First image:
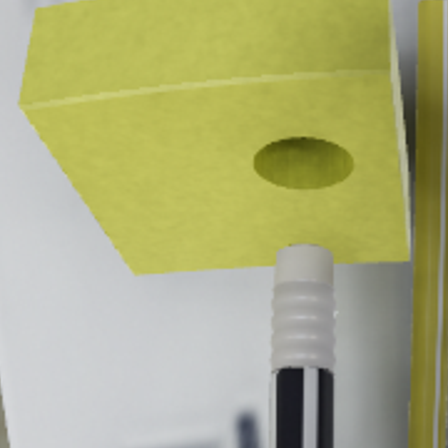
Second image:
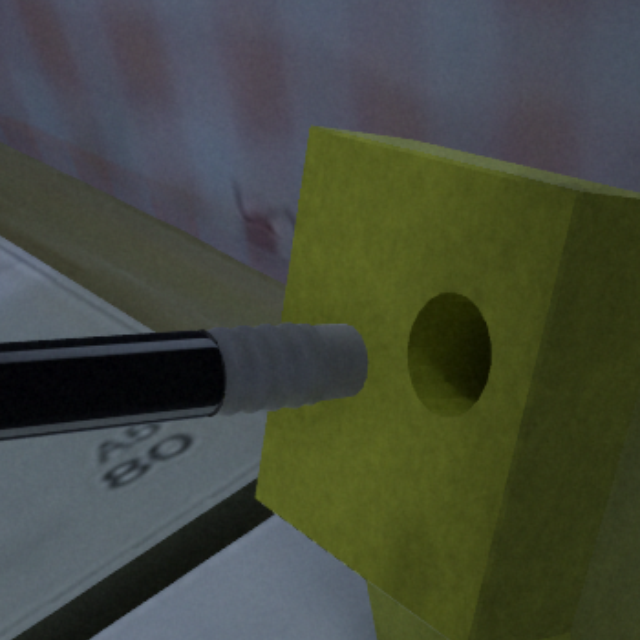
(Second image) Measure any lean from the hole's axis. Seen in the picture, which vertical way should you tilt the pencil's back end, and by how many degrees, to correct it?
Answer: Up, 3.6°
